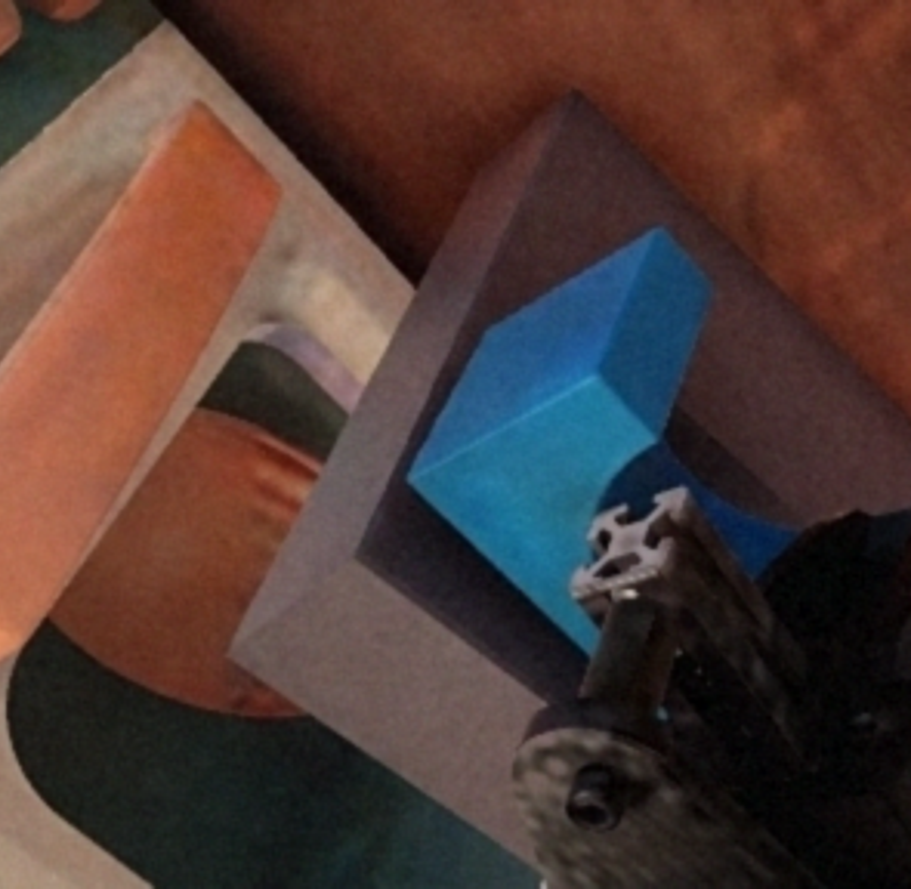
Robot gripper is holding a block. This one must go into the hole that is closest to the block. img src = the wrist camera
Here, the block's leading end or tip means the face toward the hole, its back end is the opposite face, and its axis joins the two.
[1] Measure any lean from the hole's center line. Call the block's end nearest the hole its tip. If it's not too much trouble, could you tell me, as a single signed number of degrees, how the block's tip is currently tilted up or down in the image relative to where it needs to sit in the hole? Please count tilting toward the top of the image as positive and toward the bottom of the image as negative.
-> +7°
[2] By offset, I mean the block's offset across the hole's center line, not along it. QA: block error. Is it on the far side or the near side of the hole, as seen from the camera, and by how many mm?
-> Near side, 33 mm
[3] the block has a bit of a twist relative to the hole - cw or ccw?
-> cw
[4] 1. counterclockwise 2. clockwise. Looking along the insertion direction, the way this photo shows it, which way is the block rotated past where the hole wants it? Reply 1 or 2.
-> 2
